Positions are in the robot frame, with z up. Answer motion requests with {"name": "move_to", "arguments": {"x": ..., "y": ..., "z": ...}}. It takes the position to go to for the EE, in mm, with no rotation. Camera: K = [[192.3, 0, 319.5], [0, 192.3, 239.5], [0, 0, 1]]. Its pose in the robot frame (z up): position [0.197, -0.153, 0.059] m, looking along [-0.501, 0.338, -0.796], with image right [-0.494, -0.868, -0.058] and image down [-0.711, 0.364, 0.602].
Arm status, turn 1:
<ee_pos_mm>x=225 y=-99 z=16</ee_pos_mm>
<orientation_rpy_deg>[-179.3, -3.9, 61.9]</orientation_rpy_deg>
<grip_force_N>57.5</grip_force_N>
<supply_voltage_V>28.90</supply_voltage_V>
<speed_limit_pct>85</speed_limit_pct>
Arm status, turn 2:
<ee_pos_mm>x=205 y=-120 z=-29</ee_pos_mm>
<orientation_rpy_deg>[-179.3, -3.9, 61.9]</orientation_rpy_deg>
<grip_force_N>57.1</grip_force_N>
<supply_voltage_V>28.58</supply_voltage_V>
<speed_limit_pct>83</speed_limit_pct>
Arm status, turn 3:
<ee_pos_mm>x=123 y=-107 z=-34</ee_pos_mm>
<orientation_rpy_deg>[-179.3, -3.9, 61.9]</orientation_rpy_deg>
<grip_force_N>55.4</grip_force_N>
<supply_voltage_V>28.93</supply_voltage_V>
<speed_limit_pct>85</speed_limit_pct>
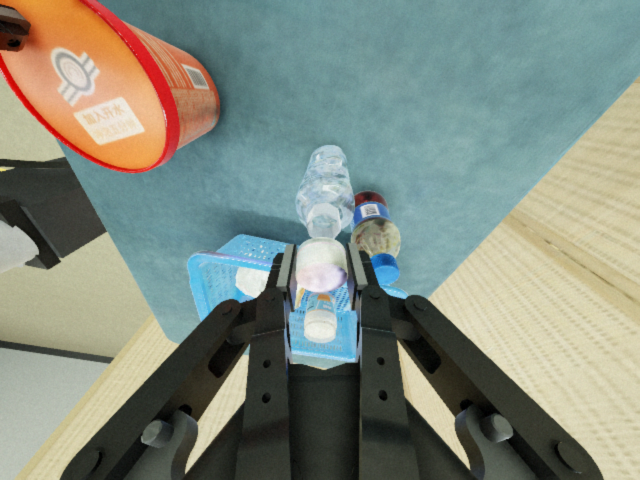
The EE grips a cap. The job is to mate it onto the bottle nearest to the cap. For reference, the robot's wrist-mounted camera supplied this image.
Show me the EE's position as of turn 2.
x=205 y=-120 z=-29
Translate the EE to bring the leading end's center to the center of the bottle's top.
{"name": "move_to", "arguments": {"x": 126, "y": -109, "z": -60}}
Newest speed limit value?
85%
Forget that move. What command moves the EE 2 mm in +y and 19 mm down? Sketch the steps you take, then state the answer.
Now at x=123 y=-107 z=-34
Move by x=0 y=2 z=-19
x: 123 + 0 = 123
y: -107 + 2 = -105
z: -34 - 19 = -53
Answer: {"name": "move_to", "arguments": {"x": 123, "y": -105, "z": -53}}
